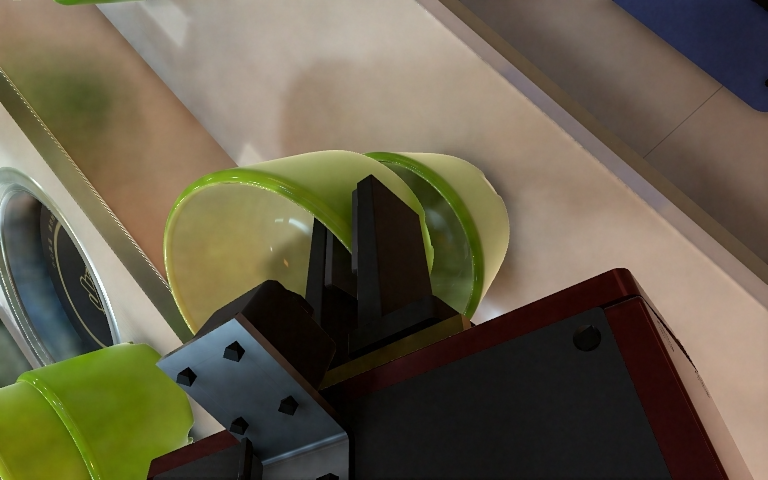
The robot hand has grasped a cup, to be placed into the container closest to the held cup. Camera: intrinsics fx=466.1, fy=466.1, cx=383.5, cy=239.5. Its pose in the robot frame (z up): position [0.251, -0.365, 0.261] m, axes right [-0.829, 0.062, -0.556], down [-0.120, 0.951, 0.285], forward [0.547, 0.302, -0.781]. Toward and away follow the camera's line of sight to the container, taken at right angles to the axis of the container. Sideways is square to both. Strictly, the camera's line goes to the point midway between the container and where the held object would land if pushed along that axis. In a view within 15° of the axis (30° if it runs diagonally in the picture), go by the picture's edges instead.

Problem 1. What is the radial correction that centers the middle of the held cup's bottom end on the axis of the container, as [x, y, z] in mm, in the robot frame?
[-9.5, 14.9, 0.0]
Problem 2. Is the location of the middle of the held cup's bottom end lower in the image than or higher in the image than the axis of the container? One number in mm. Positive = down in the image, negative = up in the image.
-17.6
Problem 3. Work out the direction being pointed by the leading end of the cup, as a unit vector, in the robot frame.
[0.14, -0.13, -0.98]
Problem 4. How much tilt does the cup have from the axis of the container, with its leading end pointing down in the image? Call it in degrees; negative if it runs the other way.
-10
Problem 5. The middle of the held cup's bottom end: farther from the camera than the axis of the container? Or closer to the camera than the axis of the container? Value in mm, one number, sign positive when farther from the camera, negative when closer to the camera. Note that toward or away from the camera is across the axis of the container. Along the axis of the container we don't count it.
1.2
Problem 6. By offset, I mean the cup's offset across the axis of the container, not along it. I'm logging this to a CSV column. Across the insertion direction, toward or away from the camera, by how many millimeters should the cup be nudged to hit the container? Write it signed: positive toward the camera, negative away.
1.2
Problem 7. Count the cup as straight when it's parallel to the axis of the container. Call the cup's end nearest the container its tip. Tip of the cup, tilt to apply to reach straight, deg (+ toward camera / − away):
4°
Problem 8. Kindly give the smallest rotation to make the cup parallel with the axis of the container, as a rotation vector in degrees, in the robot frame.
[7, 8, 0]
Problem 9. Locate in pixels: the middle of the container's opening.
(382, 258)
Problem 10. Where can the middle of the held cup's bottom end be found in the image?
(350, 236)
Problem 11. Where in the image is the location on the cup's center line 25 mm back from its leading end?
(325, 258)
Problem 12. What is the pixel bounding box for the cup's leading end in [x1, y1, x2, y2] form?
[277, 149, 433, 311]
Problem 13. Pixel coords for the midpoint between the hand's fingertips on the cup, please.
(367, 215)
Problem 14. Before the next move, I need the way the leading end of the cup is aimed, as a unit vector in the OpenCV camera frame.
[0.42, -0.42, 0.81]
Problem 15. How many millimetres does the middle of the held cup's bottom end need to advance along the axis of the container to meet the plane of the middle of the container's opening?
13.1 mm
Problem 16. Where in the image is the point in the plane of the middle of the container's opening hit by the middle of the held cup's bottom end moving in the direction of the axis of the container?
(365, 229)
